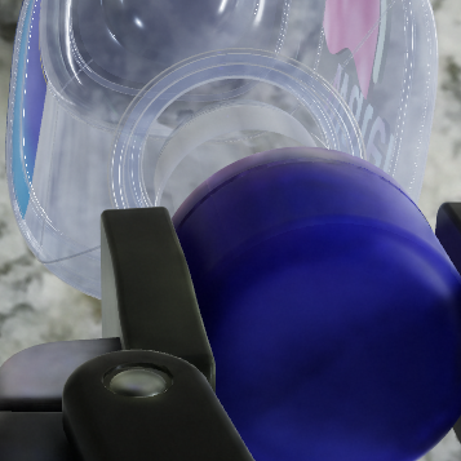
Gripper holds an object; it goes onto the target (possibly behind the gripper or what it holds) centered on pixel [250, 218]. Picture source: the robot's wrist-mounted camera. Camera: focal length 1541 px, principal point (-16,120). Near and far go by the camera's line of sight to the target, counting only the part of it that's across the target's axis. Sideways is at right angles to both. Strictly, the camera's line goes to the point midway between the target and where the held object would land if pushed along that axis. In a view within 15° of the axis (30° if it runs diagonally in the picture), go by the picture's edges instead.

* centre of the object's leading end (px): (293,276)
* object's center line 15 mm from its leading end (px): (319,338)
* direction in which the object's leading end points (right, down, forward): [0.01, -0.32, 0.95]
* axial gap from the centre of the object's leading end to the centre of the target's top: 13.3 mm
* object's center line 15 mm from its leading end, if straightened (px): (312,326)
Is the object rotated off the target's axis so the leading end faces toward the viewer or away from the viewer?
toward
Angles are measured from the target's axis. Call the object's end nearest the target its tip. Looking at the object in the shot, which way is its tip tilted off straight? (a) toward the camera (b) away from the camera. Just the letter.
a
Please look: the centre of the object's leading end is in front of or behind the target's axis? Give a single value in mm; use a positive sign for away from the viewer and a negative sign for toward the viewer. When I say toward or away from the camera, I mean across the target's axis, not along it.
3.6
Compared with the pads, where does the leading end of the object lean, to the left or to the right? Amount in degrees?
0°
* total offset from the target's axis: 4.3 mm
